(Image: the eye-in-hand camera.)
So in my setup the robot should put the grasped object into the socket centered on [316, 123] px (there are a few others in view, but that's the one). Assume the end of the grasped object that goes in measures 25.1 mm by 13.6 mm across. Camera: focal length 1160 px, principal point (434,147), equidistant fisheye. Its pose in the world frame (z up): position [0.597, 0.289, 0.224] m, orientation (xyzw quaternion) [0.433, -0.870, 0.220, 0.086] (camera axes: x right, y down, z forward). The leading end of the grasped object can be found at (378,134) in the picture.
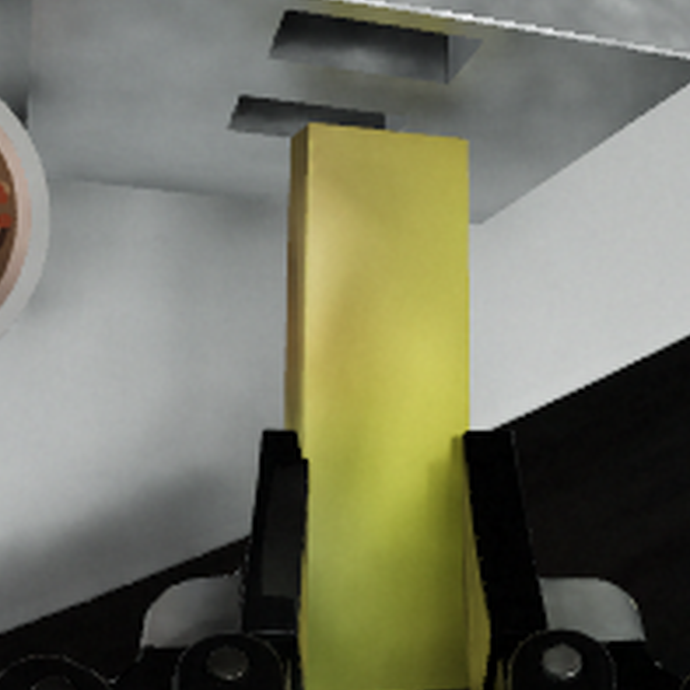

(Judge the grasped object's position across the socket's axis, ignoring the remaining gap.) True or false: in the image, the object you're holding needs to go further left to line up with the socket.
True
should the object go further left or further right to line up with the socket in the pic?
further left
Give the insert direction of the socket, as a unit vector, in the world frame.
[0.76, -0.65, 0.00]
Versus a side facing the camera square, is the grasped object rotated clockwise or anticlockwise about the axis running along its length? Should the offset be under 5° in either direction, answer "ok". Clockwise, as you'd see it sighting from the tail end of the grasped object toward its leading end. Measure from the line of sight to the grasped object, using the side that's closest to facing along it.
clockwise
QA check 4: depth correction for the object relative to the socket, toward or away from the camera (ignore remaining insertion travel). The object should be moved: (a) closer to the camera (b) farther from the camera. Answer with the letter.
b
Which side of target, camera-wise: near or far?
Near.
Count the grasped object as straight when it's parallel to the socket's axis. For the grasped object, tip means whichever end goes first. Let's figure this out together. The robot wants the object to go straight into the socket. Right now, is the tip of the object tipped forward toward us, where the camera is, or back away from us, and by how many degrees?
Forward toward us, 5 degrees.
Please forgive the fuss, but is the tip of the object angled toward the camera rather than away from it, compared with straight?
Yes
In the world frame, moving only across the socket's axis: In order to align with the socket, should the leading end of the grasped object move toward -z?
yes
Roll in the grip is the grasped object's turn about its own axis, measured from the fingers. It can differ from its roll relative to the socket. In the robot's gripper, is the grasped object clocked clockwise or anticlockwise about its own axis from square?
clockwise
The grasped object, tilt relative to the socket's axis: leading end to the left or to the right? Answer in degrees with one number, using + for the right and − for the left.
-1
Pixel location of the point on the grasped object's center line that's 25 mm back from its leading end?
(375,301)
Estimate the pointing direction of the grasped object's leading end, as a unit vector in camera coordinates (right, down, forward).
[0.00, -0.97, 0.24]
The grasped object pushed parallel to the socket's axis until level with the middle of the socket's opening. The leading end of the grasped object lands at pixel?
(378,105)
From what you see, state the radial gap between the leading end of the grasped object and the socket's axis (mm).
12.9 mm
